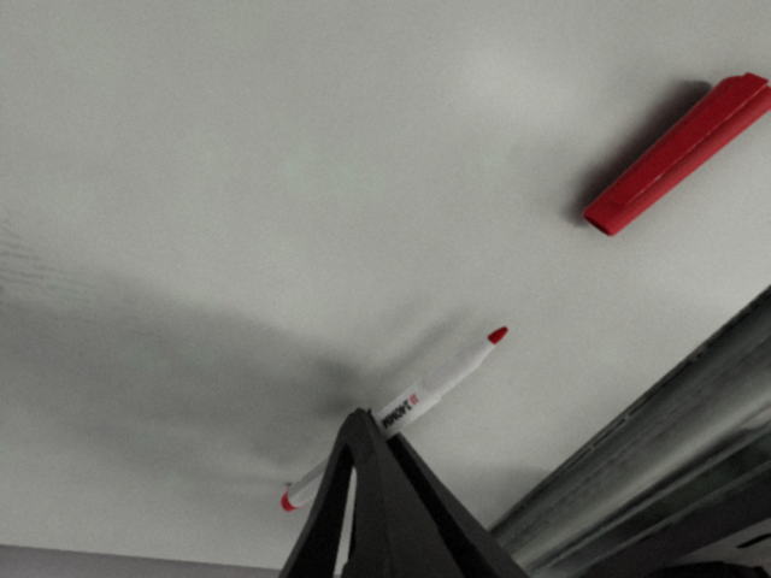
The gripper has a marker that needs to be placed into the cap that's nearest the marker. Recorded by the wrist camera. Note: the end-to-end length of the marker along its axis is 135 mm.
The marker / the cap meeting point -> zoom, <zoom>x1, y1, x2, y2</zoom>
<zoom>400, 130, 720, 450</zoom>
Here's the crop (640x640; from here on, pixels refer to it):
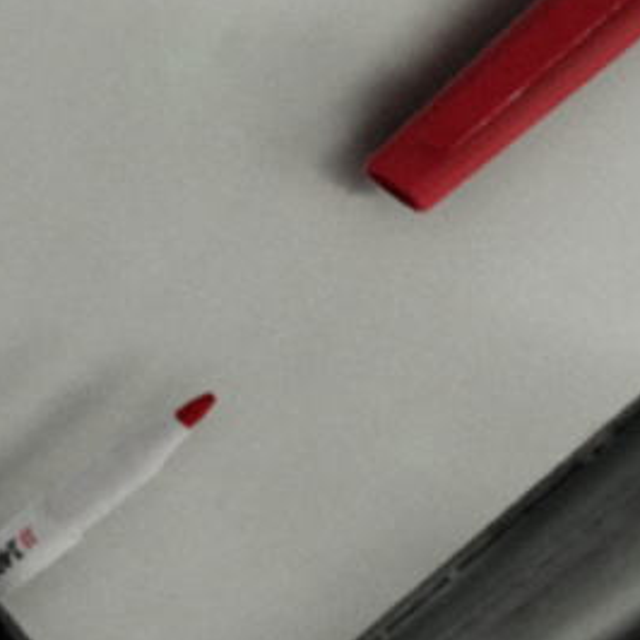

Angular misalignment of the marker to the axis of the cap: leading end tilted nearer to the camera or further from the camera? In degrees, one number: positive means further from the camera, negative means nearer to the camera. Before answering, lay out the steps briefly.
If it were straight, the marker would be seen about 104° from end-on
It's seen about 100° from end-on
Its back end leans 104 - 100 = 4° nearer to the camera, so its leading end points further from the camera
Final answer: 4

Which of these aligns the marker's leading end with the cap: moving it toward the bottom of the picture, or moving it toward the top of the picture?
Up

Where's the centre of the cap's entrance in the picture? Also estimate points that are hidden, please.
[392, 189]

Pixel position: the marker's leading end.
[214, 395]

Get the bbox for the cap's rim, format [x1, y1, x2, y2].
[365, 168, 420, 210]

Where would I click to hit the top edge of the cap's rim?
[365, 169]

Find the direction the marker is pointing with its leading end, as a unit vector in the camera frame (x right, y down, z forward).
[0.64, -0.68, -0.37]

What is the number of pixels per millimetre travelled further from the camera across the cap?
1.1

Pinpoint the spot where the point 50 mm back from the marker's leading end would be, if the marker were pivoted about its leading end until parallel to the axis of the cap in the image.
[19, 556]

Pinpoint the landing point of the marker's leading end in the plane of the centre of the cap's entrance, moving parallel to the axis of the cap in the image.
[433, 212]
